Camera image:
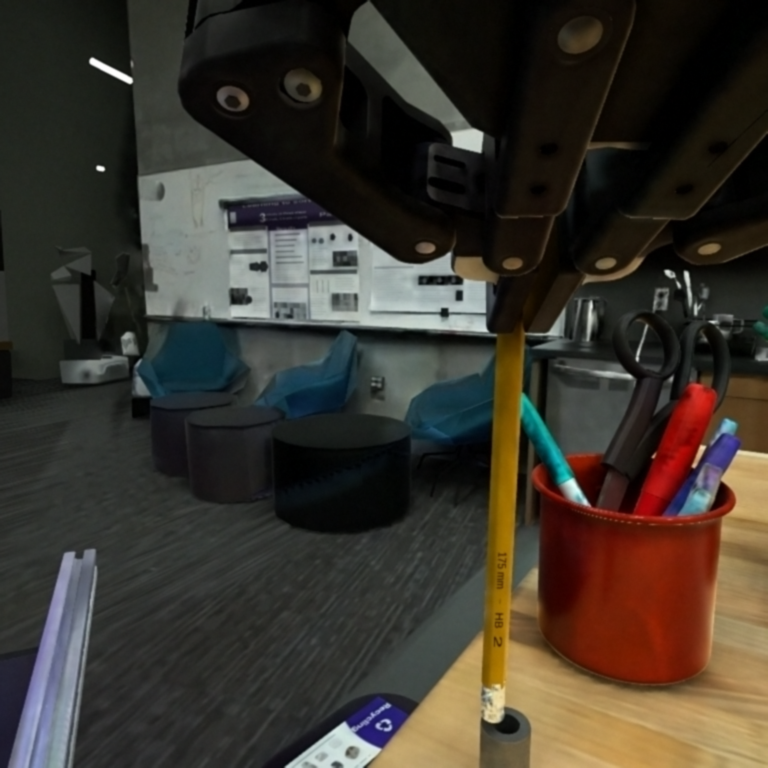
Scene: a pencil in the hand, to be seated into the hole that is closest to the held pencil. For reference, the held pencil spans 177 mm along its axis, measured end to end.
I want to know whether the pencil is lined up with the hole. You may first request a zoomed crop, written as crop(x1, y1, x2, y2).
crop(410, 620, 550, 760)
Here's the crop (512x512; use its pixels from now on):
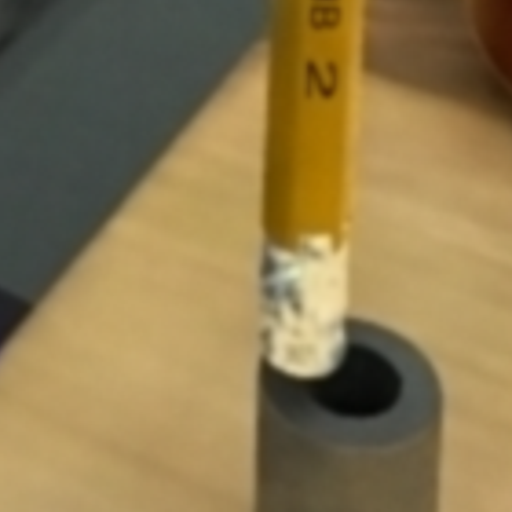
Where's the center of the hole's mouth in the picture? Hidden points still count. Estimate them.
(349, 379)
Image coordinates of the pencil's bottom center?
(301, 345)
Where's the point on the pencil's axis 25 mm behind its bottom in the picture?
(313, 97)
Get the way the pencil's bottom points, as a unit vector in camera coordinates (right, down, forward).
[0.00, 0.98, 0.20]
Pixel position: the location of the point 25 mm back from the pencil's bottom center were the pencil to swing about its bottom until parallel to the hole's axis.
(309, 93)
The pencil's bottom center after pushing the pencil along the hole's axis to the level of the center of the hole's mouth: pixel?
(300, 385)
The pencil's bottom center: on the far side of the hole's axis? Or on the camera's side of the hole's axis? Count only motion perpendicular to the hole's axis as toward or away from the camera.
camera's side
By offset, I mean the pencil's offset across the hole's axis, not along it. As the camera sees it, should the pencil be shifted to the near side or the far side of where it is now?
the far side
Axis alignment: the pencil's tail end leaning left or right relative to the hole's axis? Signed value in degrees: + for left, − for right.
-1
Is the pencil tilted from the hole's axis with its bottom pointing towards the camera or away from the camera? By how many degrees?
away, 1°
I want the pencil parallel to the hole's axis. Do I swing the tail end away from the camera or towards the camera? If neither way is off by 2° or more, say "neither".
neither
